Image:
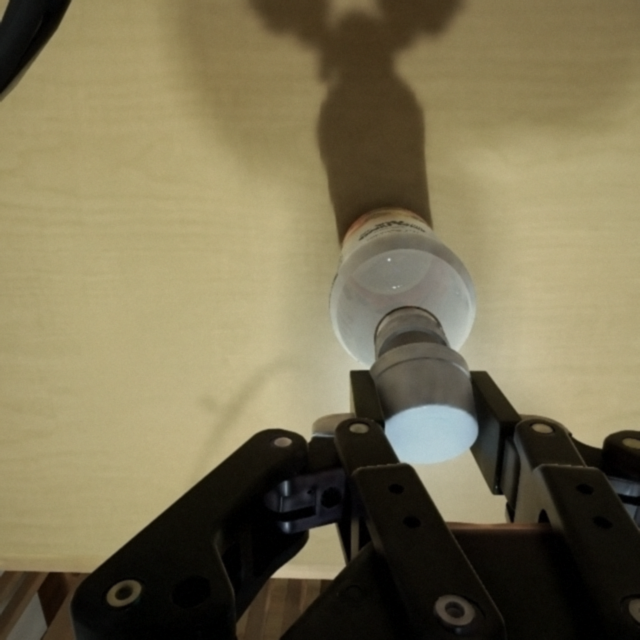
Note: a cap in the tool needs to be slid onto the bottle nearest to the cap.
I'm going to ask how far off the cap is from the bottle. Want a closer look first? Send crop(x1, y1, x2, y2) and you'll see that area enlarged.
crop(340, 290, 520, 470)
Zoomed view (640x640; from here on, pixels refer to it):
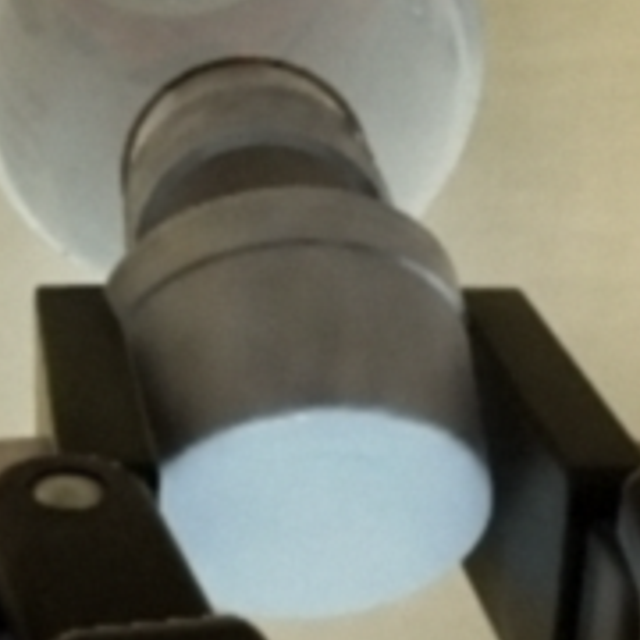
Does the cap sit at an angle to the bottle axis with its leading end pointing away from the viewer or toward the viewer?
Toward
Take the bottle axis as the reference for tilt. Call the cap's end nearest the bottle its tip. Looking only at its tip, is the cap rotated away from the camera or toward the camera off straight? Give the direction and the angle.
Toward the camera, 24°
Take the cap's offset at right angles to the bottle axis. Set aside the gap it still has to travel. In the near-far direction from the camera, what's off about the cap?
It's too far from the camera.
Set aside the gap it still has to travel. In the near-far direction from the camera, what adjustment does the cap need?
Move it nearer the camera.
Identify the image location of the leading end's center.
[275, 312]
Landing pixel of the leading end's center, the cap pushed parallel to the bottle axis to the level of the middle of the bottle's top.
[262, 257]
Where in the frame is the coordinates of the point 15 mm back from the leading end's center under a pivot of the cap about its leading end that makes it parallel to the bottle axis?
[292, 387]
